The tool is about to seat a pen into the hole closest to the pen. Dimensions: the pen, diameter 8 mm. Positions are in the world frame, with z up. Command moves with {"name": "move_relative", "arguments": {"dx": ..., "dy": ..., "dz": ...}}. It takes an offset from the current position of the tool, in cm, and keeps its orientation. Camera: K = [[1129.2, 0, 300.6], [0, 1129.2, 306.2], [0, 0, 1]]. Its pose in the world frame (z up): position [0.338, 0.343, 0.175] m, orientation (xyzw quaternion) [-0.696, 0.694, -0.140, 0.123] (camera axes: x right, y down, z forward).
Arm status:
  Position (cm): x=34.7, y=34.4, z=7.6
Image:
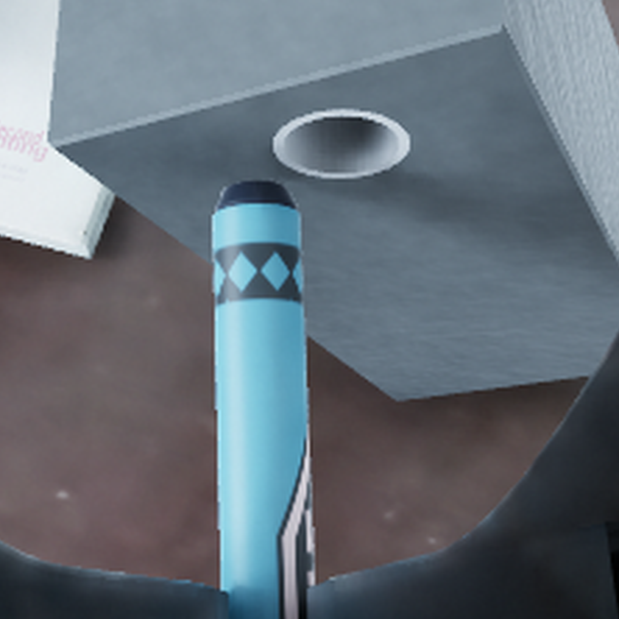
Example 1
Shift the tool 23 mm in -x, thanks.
{"name": "move_relative", "arguments": {"dx": -2.3, "dy": 0.0, "dz": 0.0}}
